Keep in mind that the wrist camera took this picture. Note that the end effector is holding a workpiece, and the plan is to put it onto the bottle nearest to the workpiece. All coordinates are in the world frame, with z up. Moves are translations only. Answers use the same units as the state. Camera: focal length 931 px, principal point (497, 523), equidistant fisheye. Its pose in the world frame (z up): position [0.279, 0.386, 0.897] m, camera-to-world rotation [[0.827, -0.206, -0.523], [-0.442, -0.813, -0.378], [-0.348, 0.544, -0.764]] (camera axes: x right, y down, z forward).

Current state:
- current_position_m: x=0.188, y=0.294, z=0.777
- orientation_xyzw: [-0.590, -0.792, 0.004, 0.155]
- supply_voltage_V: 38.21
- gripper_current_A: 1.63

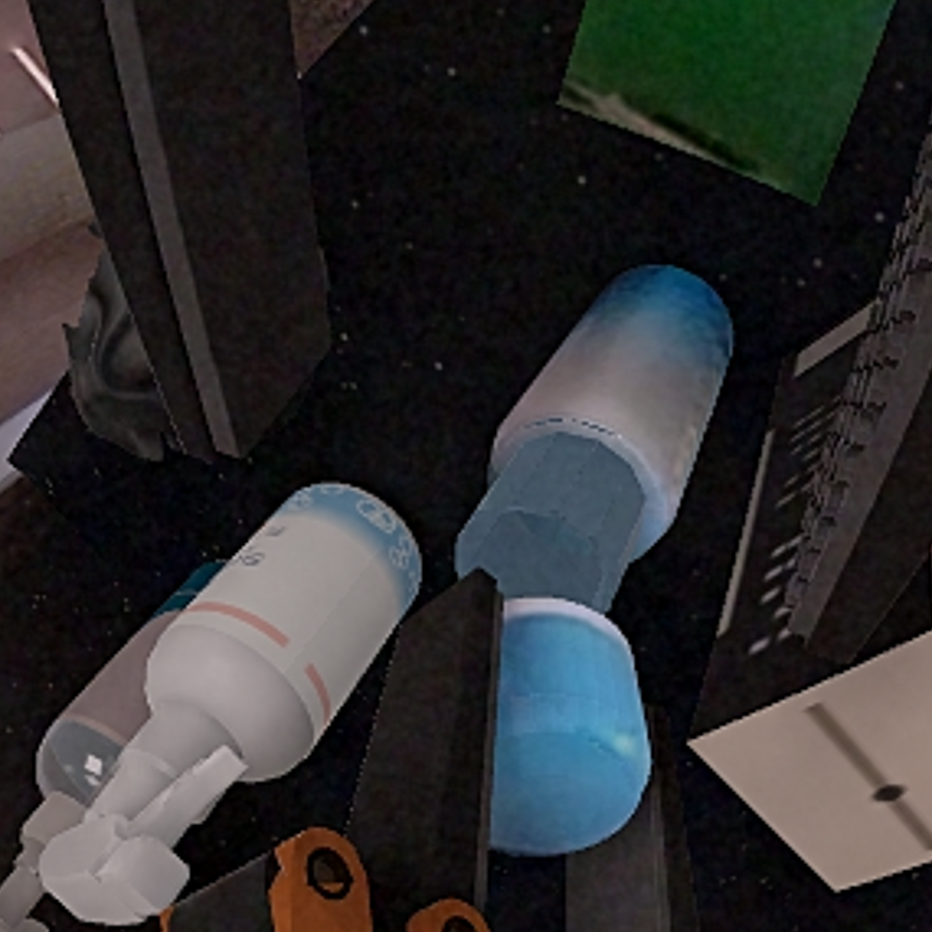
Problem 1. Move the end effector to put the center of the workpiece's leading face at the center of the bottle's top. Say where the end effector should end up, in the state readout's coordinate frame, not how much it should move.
x=0.188, y=0.307, z=0.762
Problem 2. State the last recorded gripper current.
1.63 A
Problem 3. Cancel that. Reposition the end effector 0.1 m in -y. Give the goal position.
x=0.188, y=0.194, z=0.777
